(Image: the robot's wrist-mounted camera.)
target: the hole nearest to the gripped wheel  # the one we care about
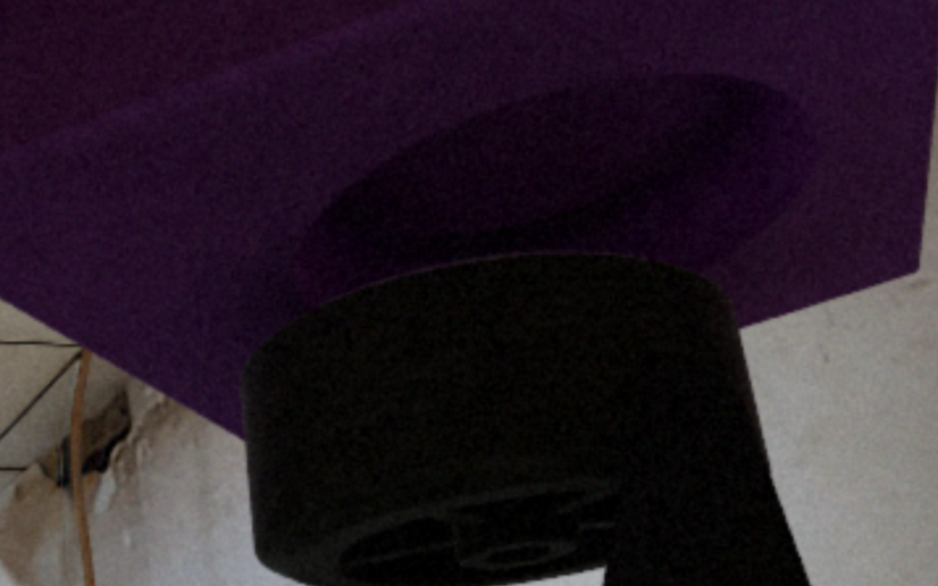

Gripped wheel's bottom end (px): (484, 331)
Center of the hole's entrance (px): (558, 227)
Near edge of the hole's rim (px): (532, 95)
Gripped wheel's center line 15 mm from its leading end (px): (511, 505)
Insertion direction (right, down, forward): [-0.24, -0.89, 0.38]
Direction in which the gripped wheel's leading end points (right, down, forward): [-0.14, -0.92, 0.37]
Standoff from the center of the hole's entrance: 5 mm
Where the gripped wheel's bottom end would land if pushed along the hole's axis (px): (469, 274)
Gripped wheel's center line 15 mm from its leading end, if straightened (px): (529, 501)

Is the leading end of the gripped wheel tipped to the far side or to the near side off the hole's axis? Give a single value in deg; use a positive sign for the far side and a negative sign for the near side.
0

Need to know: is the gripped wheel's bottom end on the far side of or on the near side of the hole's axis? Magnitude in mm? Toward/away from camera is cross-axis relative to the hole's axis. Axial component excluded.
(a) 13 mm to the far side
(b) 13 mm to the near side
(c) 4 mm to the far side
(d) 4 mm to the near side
c

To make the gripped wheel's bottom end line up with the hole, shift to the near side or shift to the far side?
Near side

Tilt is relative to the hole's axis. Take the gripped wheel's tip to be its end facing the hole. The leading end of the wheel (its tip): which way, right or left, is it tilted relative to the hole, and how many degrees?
Right, 6°

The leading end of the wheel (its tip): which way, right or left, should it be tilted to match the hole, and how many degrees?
Left, 6°
